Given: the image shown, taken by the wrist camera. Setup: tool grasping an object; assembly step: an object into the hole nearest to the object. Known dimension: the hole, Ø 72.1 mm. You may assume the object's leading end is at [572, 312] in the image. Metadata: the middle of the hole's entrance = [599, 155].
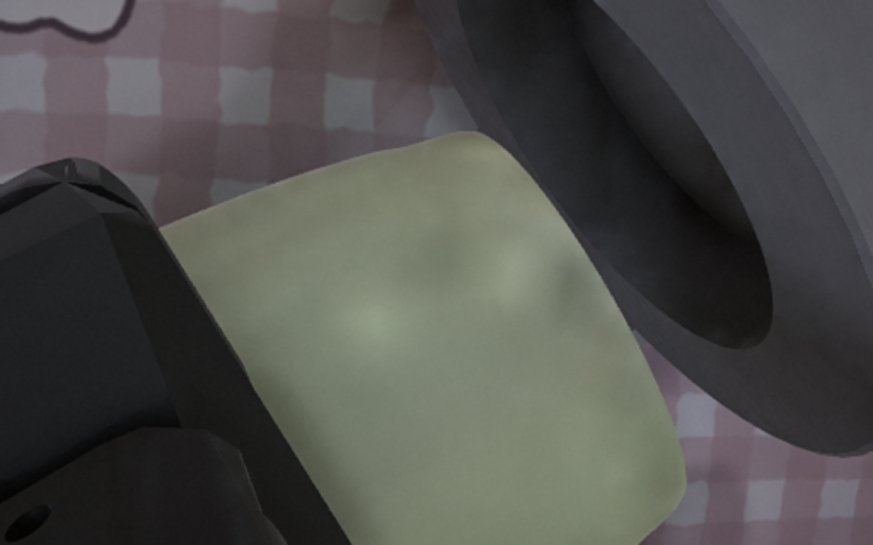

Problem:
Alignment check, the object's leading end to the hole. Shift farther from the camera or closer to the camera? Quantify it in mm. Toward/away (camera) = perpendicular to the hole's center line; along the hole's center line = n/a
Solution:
3.0 mm farther

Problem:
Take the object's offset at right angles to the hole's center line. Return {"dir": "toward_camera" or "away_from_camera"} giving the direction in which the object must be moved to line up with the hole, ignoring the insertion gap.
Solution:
{"dir": "away_from_camera"}

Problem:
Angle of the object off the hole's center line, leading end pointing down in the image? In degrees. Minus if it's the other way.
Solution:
7

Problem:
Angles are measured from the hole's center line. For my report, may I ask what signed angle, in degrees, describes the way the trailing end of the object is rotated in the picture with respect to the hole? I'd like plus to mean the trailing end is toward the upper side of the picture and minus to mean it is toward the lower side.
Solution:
+7°

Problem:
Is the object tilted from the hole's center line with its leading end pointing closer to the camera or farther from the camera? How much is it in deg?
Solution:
1° closer

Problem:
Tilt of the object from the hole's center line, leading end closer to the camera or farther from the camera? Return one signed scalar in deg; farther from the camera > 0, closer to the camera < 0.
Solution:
-1

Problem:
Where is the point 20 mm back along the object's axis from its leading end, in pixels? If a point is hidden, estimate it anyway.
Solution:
[451, 380]

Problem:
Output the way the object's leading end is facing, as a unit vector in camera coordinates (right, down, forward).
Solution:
[0.87, -0.48, 0.09]

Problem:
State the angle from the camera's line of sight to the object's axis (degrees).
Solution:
79

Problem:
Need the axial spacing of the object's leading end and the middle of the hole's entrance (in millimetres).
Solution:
18.3

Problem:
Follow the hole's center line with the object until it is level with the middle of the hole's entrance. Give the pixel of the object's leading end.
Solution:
[670, 239]
